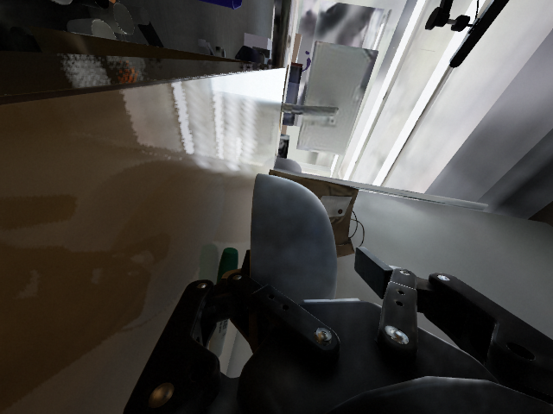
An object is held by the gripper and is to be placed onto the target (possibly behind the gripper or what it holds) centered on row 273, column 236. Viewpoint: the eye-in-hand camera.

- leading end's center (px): (259, 254)
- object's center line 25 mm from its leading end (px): (281, 253)
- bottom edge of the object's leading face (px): (257, 351)
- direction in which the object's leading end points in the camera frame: [-1.00, 0.01, -0.03]
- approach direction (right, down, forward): [-0.98, -0.18, 0.02]
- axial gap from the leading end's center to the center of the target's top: 21 mm
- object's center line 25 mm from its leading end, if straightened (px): (281, 258)
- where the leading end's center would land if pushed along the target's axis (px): (240, 250)

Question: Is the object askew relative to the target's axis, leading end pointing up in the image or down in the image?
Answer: down

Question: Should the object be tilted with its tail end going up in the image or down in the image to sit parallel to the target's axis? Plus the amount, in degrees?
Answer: 11° down

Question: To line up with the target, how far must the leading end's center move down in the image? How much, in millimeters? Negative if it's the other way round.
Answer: 24

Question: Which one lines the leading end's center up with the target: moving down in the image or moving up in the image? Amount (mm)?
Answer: 24 mm down
